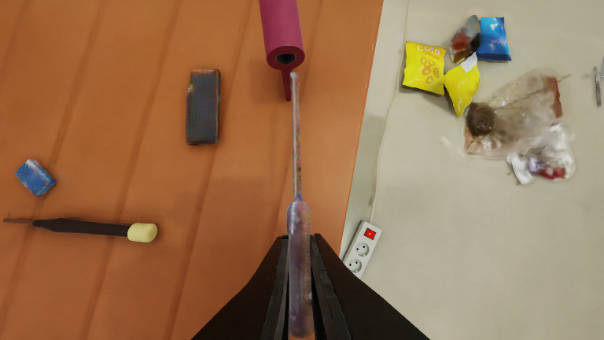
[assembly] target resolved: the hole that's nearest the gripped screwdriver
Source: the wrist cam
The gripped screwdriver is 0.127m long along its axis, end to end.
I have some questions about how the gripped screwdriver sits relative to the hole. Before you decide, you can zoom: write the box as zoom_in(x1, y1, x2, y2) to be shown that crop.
zoom_in(240, 40, 340, 140)
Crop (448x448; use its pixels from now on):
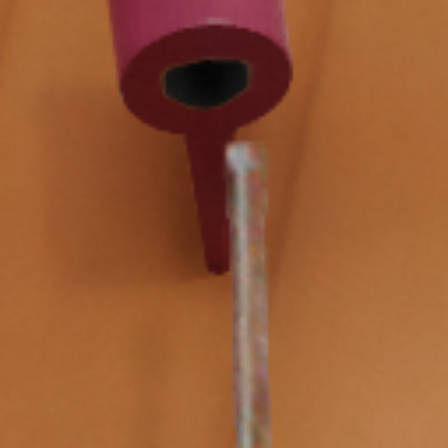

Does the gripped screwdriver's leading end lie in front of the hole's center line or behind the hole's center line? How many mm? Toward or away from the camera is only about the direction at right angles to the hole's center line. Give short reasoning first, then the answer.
Leading end at (245, 146), hole at (207, 85)
Gap along the axis ≈ 6.8 mm
Pushed straight in, it lands at (238, 96)
Its miss has a component of 15.3 px away from the viewer
Scale that way ≈ 4.96 px/mm
Offset = 15.3 / 4.96 = 3.1 mm
=> 3.1 mm behind

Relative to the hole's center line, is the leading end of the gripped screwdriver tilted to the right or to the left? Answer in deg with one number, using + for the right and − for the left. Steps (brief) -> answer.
Leading end at (245, 146)
30 mm back along its center line: (251, 362)
If it were straight, that would be at (278, 376)
The difference has a component of 25.0 px to the left
At about 8.26 px/mm, that's 25.0 / 8.26 = 3.0 mm
Its rear end leans asin(3.0 / 30) = 6° that way, so its leading end points to the right
=> 6

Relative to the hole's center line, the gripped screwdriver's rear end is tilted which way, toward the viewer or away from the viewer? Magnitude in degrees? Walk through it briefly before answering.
If it were straight, the gripped screwdriver would be seen about 60° from end-on
It's seen about 50° from end-on
Its rear end leans 60 - 50 = 10° toward the viewer, so its leading end points away from the viewer
=> 10° toward
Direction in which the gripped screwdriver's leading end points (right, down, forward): [-0.03, -0.97, 0.24]
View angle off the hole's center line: 56°
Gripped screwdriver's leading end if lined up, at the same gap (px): (214, 136)
